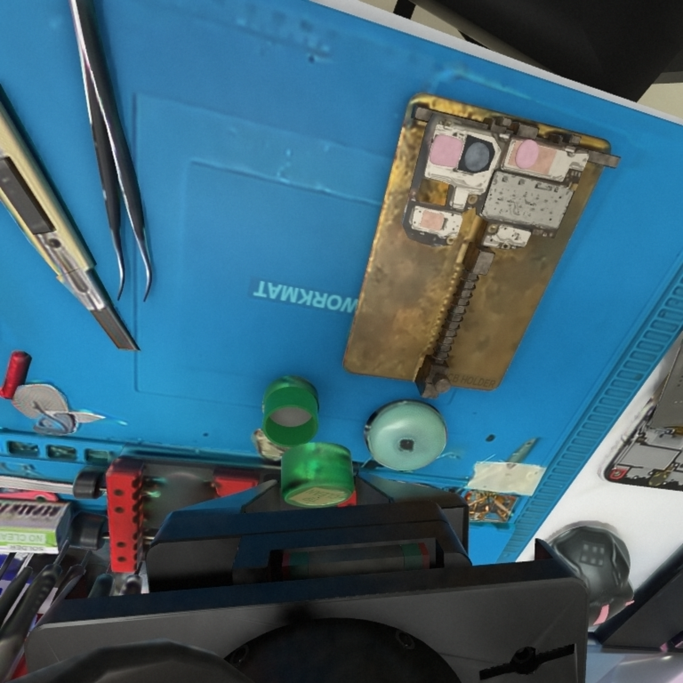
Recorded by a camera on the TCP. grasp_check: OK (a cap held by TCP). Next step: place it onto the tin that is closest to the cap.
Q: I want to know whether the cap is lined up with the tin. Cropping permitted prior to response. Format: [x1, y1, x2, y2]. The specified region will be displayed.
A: [220, 360, 400, 540]
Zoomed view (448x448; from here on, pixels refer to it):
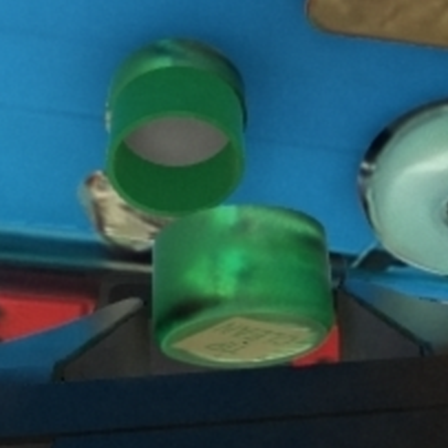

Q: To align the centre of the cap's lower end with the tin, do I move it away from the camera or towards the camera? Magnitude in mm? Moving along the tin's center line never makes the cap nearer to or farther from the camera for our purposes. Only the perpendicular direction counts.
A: Away, 0.6 mm

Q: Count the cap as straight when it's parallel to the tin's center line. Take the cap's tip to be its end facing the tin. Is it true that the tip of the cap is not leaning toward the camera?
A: No

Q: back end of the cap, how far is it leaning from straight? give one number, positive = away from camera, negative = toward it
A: +21°

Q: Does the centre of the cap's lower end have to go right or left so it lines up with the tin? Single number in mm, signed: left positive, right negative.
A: 11.4

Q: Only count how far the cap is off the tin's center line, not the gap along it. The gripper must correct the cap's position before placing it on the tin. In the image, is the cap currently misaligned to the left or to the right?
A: To the right
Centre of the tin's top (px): (175, 165)
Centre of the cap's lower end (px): (240, 242)
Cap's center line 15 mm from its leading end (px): (244, 330)
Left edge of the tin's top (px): (105, 168)
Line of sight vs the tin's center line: 41 degrees
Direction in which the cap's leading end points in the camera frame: [-0.08, -0.78, 0.62]
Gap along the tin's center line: 20.9 mm
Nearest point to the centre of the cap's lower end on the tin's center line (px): (174, 248)
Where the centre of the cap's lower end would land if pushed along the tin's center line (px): (236, 161)
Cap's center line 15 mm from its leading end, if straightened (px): (244, 312)
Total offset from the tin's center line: 11.4 mm
